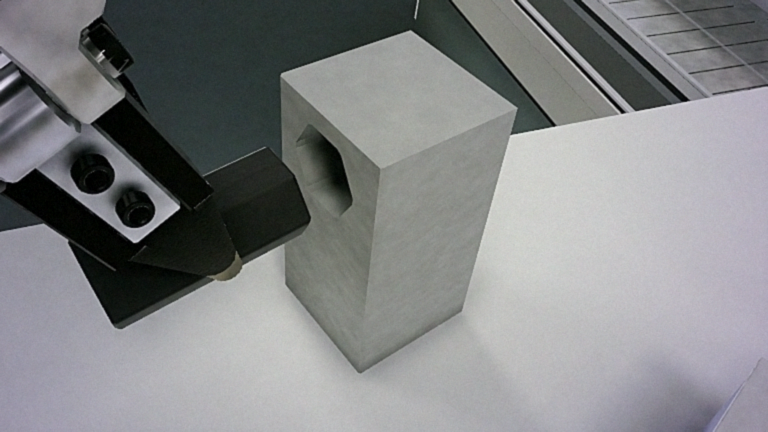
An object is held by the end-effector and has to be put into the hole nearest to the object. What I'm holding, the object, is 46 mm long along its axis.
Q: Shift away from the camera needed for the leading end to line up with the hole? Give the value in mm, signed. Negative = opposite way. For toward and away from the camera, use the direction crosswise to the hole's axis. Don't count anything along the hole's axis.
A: 0.1

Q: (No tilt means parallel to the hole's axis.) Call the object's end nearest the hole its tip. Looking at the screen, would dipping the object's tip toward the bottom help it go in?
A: Yes

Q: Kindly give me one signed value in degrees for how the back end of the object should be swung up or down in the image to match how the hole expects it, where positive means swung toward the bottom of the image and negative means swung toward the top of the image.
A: -3°

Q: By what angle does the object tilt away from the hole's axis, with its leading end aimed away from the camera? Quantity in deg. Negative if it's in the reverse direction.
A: -6

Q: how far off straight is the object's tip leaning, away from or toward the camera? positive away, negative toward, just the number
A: -6°
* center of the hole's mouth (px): [323, 172]
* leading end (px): [287, 189]
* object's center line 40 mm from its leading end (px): [120, 272]
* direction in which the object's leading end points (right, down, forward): [0.81, -0.44, 0.38]
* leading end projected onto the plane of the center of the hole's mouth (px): [324, 174]
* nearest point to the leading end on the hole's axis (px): [286, 188]
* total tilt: 7 degrees
